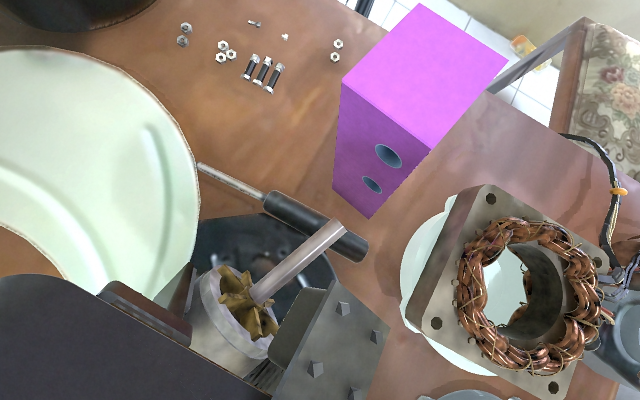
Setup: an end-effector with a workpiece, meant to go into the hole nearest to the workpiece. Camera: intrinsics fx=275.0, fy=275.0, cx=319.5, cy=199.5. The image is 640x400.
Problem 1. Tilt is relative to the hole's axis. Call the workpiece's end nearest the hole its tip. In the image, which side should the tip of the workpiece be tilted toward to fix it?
Left
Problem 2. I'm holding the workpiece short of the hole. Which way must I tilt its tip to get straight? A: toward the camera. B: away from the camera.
B
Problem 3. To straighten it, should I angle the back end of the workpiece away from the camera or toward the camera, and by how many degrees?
Toward the camera, 8 degrees
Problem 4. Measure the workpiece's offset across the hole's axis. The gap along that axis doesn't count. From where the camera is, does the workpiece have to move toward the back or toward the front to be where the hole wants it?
front
